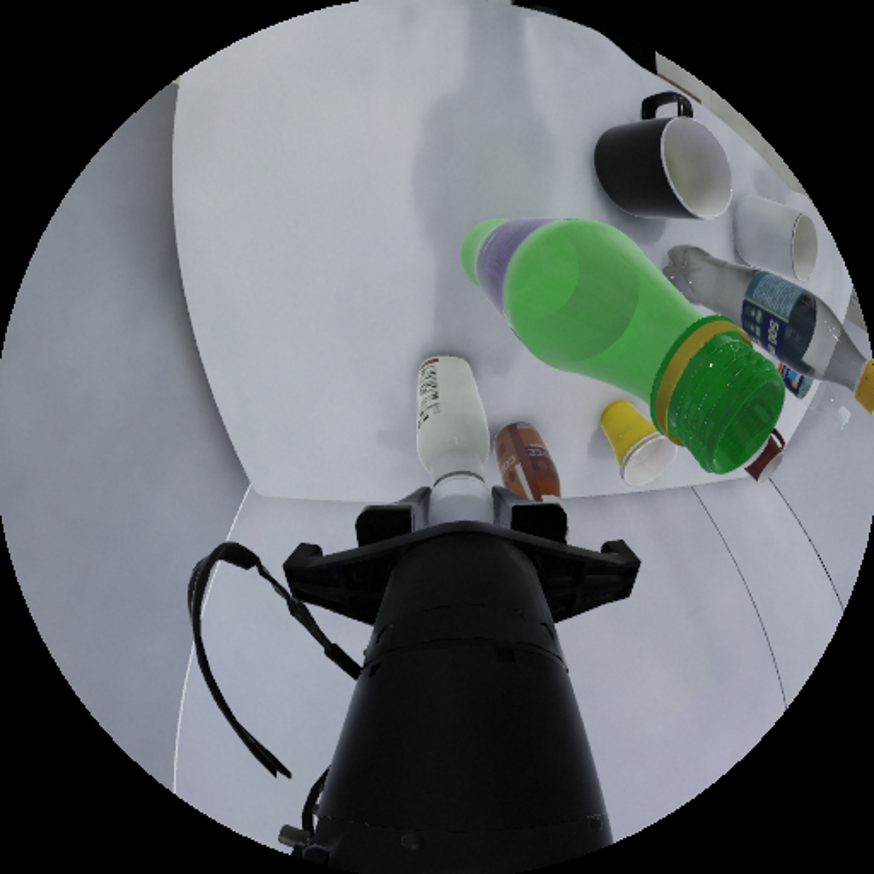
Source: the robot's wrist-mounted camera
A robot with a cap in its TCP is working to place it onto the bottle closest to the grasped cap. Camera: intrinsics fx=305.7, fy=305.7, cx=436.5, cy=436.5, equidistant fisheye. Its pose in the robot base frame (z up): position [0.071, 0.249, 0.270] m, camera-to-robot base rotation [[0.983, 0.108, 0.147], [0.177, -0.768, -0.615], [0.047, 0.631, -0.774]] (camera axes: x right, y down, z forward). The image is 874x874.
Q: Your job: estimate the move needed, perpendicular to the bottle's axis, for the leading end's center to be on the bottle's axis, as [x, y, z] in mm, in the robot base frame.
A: [-1.3, 3.5, 0.0]
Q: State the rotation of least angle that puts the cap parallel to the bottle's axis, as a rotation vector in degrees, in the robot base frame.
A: [14, 9, 0]
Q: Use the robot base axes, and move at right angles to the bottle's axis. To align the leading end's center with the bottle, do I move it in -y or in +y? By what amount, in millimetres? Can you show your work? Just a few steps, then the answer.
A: Move right ≈ -0.1 mm, along [0.95, 0.31, 0.00]
Move away from the camera ≈ -3.7 mm, along [0.31, -0.95, 0.00]
y: -0.1 × 0.31 + -3.7 × -0.95 = 3.5 mm
Answer: 3.5 mm +y
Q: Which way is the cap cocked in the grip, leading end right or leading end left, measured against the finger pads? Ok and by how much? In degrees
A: 0 degrees
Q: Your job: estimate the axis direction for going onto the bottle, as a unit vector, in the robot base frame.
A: [0.00, 0.00, -1.00]
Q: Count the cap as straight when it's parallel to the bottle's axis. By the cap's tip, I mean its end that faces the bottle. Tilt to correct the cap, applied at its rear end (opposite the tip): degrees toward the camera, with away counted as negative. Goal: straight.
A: -16°
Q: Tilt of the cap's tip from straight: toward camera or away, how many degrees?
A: Away, 16°
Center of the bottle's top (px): (459,489)
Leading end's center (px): (461,502)
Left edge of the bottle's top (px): (432,492)
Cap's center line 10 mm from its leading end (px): (461,512)
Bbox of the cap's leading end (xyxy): [429, 475, 492, 525]
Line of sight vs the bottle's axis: 49 degrees
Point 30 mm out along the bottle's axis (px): (464,529)
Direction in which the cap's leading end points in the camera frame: [0.06, -0.41, 0.91]
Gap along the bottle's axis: 7.1 mm
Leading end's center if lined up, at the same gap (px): (460,498)
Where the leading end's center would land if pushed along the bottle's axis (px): (460,493)
